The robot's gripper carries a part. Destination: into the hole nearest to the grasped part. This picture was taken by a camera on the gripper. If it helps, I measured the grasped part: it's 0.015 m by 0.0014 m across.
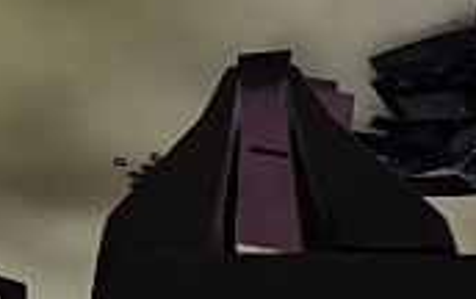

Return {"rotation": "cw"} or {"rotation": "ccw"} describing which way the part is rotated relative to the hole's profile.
{"rotation": "ccw"}
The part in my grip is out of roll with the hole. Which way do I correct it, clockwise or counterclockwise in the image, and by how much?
Clockwise, by 14°.
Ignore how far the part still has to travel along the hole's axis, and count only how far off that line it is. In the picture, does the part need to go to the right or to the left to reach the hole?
It needs to go to the right.
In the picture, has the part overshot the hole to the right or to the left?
It has overshot to the left.
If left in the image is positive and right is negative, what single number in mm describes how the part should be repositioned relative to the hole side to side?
-6.1 mm
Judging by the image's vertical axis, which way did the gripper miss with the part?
Up
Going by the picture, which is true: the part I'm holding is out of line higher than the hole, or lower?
higher
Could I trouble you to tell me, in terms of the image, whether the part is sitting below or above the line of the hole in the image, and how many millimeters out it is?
Above, 13.3 mm
